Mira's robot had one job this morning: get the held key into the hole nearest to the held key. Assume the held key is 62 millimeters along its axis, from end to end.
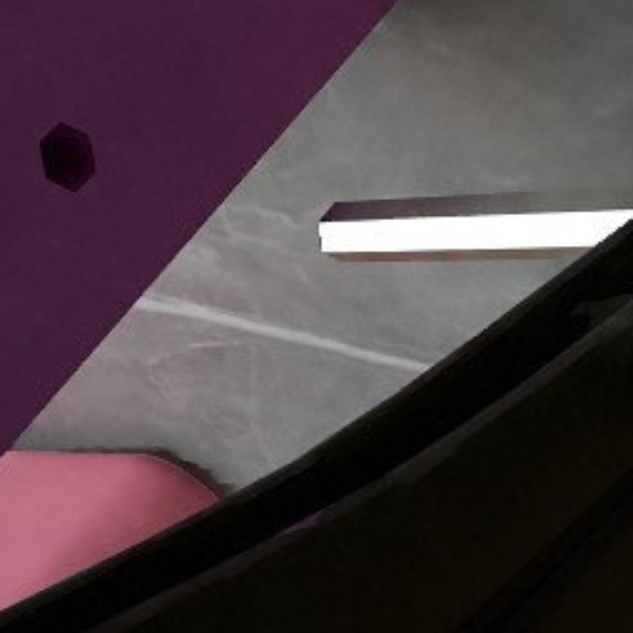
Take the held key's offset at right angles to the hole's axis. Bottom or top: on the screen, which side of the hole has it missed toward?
bottom

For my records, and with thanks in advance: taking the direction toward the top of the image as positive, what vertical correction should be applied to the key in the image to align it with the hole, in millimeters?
+7.5 mm

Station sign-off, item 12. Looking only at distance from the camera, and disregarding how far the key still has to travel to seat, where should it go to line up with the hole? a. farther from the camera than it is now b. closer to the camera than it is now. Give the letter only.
b
